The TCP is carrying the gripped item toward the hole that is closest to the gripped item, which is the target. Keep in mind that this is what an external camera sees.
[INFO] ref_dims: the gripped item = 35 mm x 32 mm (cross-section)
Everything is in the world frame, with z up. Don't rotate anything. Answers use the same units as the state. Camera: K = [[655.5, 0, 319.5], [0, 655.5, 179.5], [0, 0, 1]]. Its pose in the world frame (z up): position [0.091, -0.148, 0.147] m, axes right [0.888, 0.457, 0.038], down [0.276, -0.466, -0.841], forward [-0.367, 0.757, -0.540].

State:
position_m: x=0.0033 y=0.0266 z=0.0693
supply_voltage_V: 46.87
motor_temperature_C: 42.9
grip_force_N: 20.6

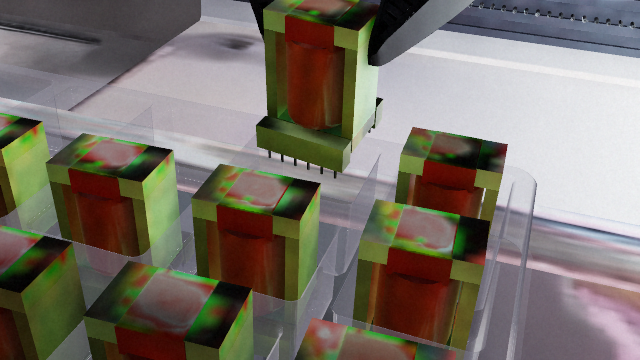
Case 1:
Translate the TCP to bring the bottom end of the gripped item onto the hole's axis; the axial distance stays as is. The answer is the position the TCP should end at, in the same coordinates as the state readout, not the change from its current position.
x=0.0033 y=0.0220 z=0.0693
